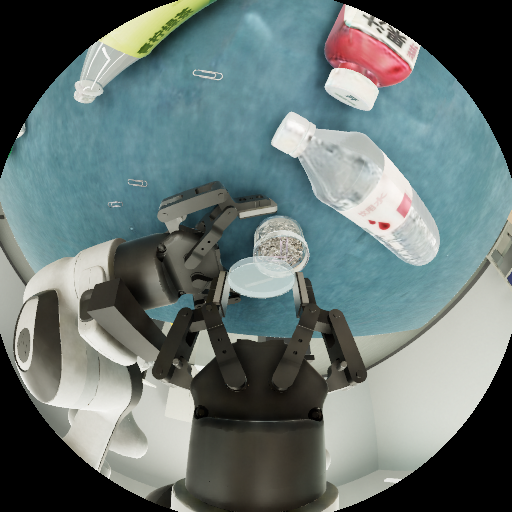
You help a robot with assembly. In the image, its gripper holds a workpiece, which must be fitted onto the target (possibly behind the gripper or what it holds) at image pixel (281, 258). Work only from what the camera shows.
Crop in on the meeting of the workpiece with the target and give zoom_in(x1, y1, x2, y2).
zoom_in(180, 210, 330, 360)
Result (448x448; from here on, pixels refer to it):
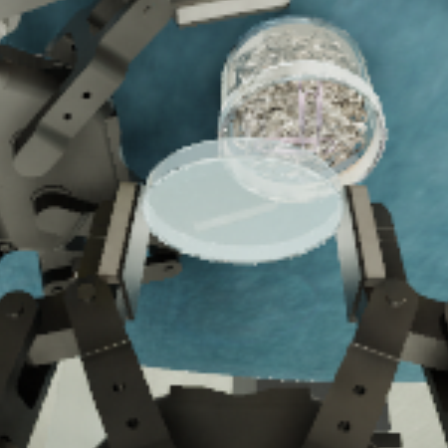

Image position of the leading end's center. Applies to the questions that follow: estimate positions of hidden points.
(243, 199)

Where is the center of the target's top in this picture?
(302, 145)

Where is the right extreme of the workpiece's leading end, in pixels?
(341, 195)

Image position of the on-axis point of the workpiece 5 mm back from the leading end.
(243, 213)

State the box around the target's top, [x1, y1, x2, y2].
[217, 74, 386, 203]

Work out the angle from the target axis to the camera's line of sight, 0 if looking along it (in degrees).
42°

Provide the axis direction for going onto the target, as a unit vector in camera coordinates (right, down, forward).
[0.02, -0.65, 0.76]

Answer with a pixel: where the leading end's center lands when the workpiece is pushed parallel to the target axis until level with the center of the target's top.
(243, 153)

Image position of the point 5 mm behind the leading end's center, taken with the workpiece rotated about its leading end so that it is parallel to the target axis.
(243, 211)

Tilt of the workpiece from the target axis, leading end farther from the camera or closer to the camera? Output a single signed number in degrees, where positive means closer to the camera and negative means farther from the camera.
+10
